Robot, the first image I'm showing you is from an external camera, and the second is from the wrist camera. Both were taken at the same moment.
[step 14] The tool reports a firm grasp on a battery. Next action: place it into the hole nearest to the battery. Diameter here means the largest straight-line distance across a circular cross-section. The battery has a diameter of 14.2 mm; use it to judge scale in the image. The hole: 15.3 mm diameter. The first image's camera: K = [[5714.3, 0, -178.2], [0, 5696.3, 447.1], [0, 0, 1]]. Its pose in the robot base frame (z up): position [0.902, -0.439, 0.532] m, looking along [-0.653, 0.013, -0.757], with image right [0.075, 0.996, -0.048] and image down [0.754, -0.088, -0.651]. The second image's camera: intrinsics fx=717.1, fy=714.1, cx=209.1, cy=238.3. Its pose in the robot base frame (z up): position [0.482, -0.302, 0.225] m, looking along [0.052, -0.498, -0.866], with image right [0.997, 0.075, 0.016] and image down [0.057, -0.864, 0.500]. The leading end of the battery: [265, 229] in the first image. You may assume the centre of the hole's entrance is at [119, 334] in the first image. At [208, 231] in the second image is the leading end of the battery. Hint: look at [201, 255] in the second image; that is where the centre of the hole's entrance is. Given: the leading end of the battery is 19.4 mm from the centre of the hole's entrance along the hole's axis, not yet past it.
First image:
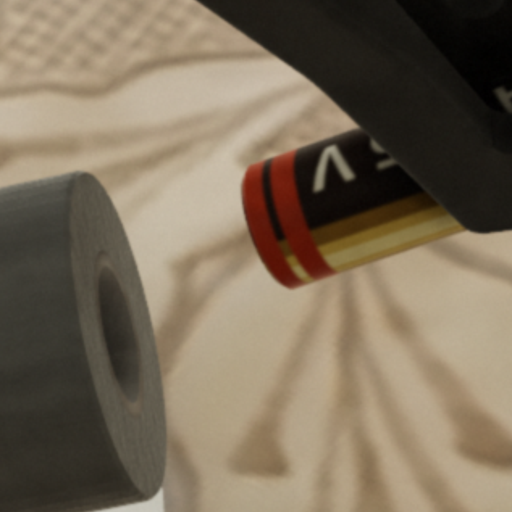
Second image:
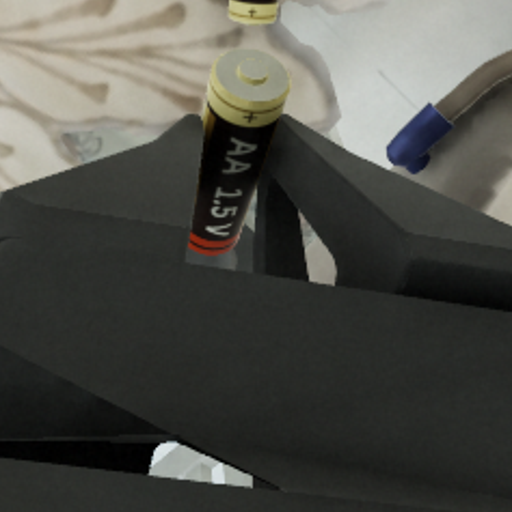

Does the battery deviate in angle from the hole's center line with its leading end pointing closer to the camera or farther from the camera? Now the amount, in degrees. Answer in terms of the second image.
Farther, 9.3 degrees
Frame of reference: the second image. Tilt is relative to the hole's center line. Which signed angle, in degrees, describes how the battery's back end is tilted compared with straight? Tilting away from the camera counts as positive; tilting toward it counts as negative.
-9.3°
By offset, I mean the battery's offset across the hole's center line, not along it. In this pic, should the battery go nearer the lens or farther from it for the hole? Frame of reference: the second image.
Farther
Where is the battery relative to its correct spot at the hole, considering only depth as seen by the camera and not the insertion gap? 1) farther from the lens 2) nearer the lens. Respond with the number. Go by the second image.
2
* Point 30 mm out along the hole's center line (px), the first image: [386, 278]
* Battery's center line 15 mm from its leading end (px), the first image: [393, 185]
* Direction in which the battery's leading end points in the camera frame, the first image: [-0.88, 0.30, 0.37]
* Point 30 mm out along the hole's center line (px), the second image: [223, 168]
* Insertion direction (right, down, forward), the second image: [-0.17, 0.68, 0.71]
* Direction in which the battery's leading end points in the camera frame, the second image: [-0.16, 0.55, 0.82]
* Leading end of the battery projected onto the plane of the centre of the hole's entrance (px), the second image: [194, 284]
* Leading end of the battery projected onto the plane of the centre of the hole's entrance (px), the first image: [91, 266]
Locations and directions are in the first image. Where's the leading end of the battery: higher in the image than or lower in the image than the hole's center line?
Higher
